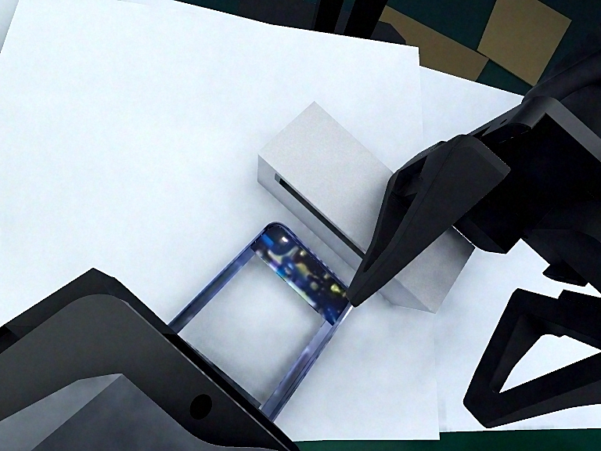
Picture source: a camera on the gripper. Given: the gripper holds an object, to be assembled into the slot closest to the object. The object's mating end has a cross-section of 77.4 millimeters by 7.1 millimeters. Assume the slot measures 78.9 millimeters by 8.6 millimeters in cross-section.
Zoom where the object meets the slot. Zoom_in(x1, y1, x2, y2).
zoom_in(140, 130, 440, 430)
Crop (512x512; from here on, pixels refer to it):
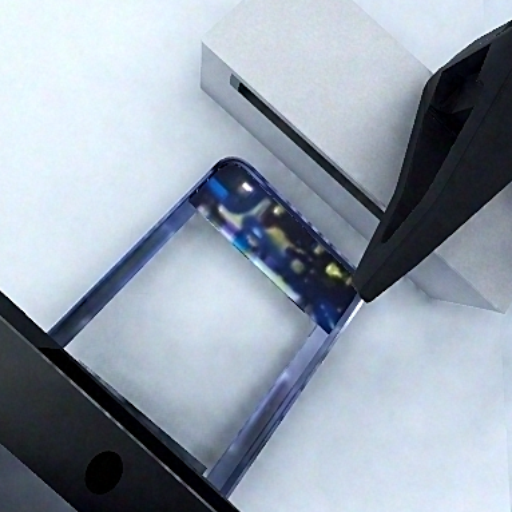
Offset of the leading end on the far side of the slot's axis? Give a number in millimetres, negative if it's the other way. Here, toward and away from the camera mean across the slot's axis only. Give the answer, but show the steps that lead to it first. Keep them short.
Leading end at (302, 217), slot at (321, 161)
Gap along the axis ≈ 15.0 mm
Pushed straight in, it lands at (325, 189)
Its miss has a component of 18.6 px to the far side
Scale that way ≈ 0.87 px/mm
Offset = 18.6 / 0.87 = 21.4 mm
Final answer: +21.4
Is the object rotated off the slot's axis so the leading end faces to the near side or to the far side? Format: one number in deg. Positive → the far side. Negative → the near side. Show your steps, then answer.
If it were straight, the object would be seen about 77° from end-on
It's seen about 72° from end-on
Its back end leans 77 - 72 = 5° to the near side, so its leading end points to the far side
Final answer: +5
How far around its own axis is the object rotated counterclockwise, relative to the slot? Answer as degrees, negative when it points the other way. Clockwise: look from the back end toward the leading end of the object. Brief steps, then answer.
Across its leading end, its midline runs from (239, 156) to (363, 277)
Matched to the slot, that would run from (237, 157) to (367, 277)
So it's rolled about 5° clockwise
Final answer: -5
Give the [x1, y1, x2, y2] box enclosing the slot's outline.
[237, 81, 410, 237]
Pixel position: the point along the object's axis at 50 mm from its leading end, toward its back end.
(214, 323)
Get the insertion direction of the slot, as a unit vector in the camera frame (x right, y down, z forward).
[0.65, -0.71, 0.28]
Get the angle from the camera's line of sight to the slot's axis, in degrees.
69 deg
